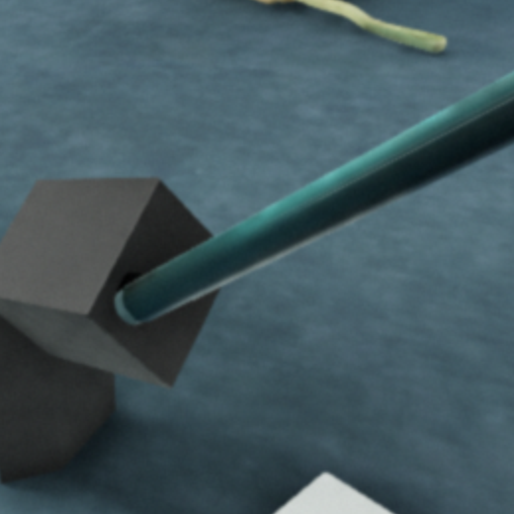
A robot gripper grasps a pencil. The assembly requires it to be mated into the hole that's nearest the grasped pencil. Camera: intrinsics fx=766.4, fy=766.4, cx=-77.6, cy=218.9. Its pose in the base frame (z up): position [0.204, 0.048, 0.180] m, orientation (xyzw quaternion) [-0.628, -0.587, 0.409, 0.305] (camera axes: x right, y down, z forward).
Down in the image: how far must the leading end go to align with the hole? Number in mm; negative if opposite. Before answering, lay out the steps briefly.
Leading end at (126, 309), hole at (133, 292)
Gap along the axis ≈ 2.3 mm
Pushed straight in, it lands at (116, 307)
Its miss has a component of 16.9 px down in the image
Scale that way ≈ 5.46 px/mm
Offset = 16.9 / 5.46 = 3.1 mm
Answer: -3.1
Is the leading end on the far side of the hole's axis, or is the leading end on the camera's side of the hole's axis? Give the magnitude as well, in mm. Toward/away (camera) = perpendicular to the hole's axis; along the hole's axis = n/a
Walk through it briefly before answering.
Leading end at (126, 309), hole at (133, 292)
Gap along the axis ≈ 2.3 mm
Pushed straight in, it lands at (116, 307)
Its miss has a component of 13.9 px towards the camera
Scale that way ≈ 3.97 px/mm
Offset = 13.9 / 3.97 = 3.5 mm
Answer: Camera's side, 3.5 mm
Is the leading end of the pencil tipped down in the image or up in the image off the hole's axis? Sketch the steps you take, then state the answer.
Leading end at (126, 309)
50 mm back along its center line: (390, 172)
If it were straight, that would be at (422, 362)
The difference has a component of 186.2 px up in the image
At about 7.85 px/mm, that's 186.2 / 7.85 = 23.7 mm
Its rear end leans asin(23.7 / 50) = 28° that way, so its leading end points down in the image
Answer: Down
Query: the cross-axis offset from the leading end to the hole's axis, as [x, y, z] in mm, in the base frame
[-3.0, 3.6, 0.6]
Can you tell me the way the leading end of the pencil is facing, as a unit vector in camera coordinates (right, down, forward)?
[-0.49, 0.45, 0.75]
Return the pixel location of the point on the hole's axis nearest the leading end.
(142, 294)
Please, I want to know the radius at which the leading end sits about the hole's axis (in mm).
4.7 mm
